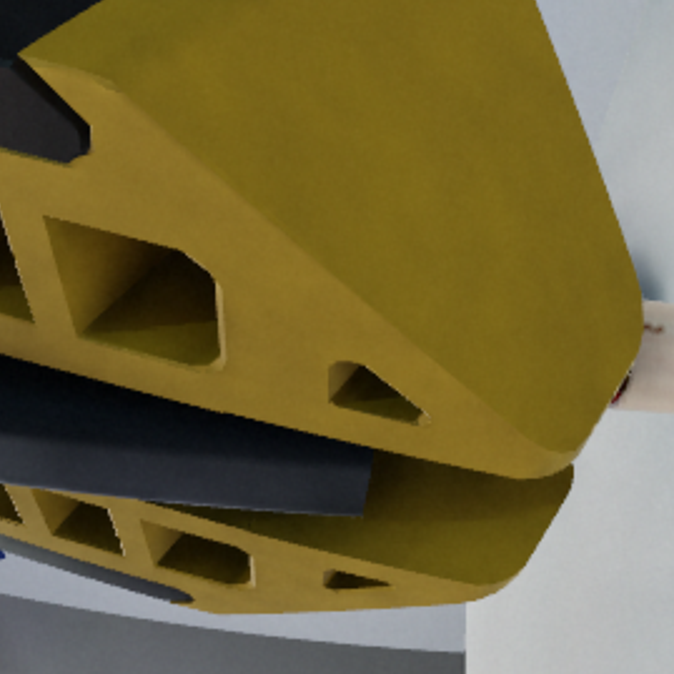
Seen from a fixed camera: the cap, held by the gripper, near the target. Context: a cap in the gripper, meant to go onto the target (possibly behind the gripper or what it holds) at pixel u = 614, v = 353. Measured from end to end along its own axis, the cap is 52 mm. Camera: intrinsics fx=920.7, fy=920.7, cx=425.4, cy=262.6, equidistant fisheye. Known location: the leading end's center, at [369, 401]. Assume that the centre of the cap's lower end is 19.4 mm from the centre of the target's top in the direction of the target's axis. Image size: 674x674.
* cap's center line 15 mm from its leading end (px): [171, 386]
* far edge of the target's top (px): [598, 353]
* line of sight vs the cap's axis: 86.8°
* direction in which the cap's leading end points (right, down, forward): [0.99, 0.08, 0.11]
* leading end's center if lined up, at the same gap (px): [376, 327]
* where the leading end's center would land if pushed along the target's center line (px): [617, 425]
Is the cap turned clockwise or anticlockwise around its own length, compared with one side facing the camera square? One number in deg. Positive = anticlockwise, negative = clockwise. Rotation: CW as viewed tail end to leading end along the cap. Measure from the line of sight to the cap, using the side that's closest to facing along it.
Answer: 28.2
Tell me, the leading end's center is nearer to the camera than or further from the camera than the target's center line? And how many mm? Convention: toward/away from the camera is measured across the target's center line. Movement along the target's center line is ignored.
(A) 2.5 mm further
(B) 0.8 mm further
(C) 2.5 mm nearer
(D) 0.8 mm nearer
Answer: C
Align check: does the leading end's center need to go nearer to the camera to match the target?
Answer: no
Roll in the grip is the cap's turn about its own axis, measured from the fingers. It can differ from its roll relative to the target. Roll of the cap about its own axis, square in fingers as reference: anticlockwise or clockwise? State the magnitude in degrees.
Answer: 3.9° clockwise
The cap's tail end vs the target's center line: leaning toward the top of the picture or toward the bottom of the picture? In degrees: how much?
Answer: 2.6° down
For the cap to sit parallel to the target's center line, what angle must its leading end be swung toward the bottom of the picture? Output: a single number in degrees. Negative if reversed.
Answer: 2.6
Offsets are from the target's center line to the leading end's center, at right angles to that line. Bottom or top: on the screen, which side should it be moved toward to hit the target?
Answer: top
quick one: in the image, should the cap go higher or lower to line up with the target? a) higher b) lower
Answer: a
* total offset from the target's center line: 6.3 mm
